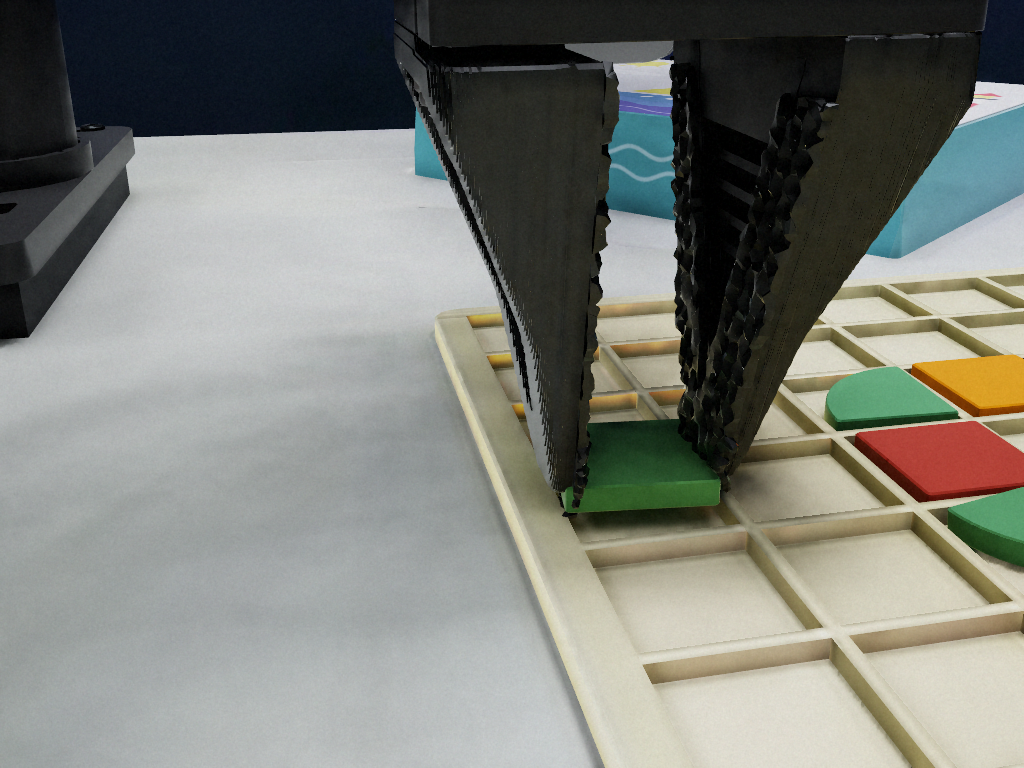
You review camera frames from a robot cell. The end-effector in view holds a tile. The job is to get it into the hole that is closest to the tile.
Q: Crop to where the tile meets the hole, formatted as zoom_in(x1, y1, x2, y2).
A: zoom_in(440, 320, 790, 670)
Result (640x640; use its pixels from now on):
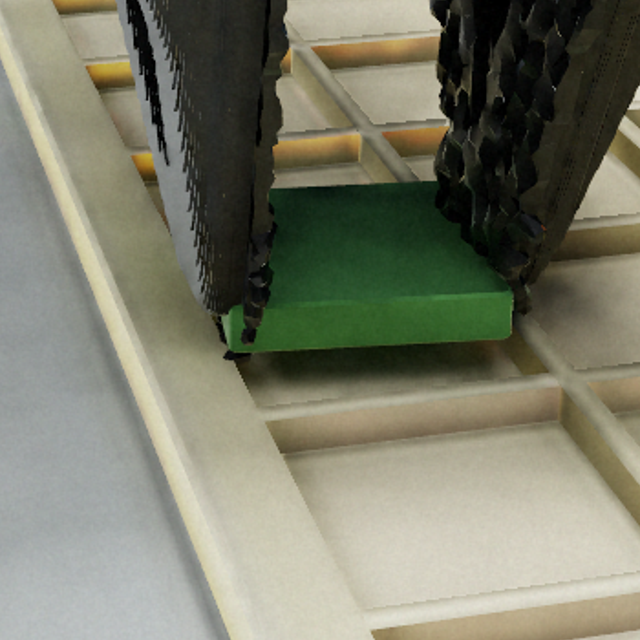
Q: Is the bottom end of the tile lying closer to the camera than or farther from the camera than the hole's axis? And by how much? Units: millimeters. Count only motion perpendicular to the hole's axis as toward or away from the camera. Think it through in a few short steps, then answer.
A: Bottom at (346, 283), hole at (359, 318)
Gap along the axis ≈ 1.4 mm
Pushed straight in, it lands at (346, 296)
Its miss has a component of 21.7 px farther from the camera
Scale that way ≈ 4.84 px/mm
Offset = 21.7 / 4.84 = 4.5 mm
Answer: farther, 4.5 mm
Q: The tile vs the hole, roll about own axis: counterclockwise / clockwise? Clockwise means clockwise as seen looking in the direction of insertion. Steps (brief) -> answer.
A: Across its bottom, its midline runs from (213, 290) to (478, 277)
Matched to the hole, that would run from (216, 298) to (473, 269)
So it's rolled about 7° clockwise
Answer: clockwise
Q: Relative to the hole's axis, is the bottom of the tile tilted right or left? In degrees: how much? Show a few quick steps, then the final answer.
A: Bottom at (346, 283)
10 mm back along its center line: (348, 188)
If it were straight, that would be at (350, 189)
The difference has a component of 1.1 px left
At about 10.62 px/mm, that's 1.1 / 10.62 = 0.1 mm
Its back end leans asin(0.1 / 10) = 1° that way, so its bottom points right
Answer: right, 1°
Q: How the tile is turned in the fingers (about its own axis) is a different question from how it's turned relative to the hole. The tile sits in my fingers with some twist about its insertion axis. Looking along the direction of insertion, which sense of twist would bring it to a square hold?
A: Counterclockwise
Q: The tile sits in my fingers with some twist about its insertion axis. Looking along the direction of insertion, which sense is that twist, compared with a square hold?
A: Clockwise
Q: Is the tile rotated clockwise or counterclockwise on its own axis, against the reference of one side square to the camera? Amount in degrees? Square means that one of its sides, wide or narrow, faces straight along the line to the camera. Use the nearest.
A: counterclockwise, 11°
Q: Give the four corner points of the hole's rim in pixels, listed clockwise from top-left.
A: (184, 269), (447, 242), (554, 374), (255, 408)
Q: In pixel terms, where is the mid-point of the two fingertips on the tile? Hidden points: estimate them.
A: (353, 291)
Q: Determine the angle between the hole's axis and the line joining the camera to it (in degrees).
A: 62°
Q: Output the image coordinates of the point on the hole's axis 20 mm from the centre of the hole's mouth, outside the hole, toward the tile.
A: (367, 123)
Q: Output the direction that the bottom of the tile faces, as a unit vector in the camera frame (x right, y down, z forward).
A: [0.02, 0.93, 0.37]
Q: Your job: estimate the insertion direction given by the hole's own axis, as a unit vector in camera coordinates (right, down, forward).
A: [0.01, 0.93, 0.38]
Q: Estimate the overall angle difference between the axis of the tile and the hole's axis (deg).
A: 1°
